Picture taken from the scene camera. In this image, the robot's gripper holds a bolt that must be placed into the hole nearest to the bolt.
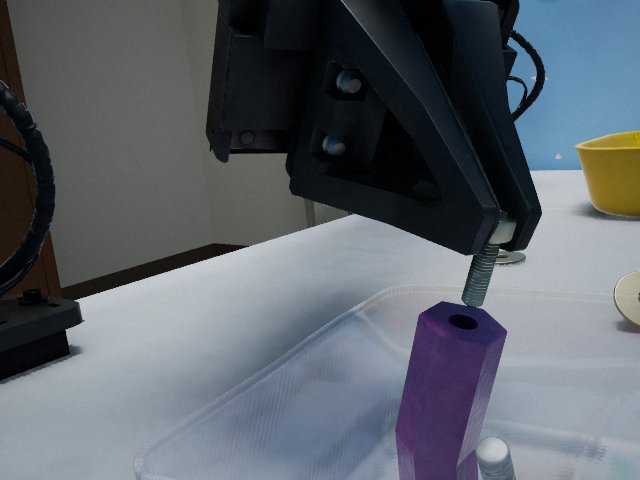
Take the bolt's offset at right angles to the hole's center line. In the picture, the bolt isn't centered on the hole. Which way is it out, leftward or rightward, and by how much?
Rightward, 1.0 mm

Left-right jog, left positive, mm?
1.0 mm

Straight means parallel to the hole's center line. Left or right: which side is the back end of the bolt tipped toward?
Right

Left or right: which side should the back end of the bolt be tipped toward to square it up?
Left

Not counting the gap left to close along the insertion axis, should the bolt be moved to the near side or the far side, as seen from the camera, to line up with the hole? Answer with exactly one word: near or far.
far

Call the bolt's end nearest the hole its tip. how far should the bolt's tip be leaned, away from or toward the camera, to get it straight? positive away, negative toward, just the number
-4°
